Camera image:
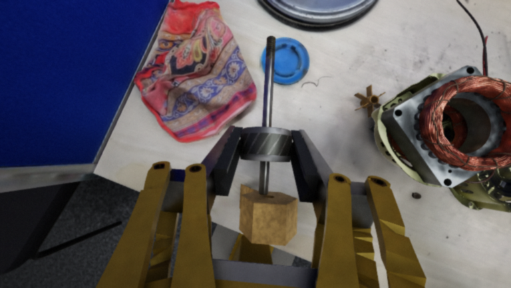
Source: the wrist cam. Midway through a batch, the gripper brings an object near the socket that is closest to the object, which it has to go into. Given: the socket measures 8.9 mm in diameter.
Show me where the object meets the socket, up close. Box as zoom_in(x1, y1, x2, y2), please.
zoom_in(210, 130, 310, 230)
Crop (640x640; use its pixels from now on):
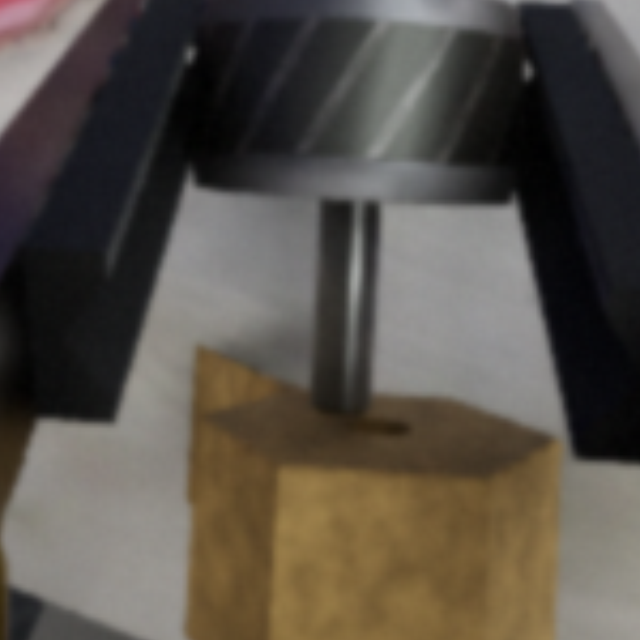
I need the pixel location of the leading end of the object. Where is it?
(340, 409)
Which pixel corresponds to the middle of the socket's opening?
(377, 426)
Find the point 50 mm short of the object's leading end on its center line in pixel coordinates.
(359, 36)
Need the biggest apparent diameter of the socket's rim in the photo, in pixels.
65 px
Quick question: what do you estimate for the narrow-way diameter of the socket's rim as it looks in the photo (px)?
16 px
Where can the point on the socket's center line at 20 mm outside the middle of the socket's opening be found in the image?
(384, 279)
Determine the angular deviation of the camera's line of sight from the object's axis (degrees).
77°
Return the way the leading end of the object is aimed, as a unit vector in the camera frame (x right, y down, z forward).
[-0.05, 1.00, -0.06]
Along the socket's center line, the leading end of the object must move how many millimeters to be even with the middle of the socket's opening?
2.9 mm
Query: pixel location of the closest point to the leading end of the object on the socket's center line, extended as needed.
(378, 405)
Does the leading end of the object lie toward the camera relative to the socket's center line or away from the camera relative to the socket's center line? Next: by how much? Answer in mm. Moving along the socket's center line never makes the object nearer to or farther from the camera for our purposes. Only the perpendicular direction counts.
Hard to tell from this view: probably between 7.0 mm toward and 4.0 mm away. I'd look again from closer, or from another side.
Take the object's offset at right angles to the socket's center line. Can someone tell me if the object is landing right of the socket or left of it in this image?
It's landing left of it.
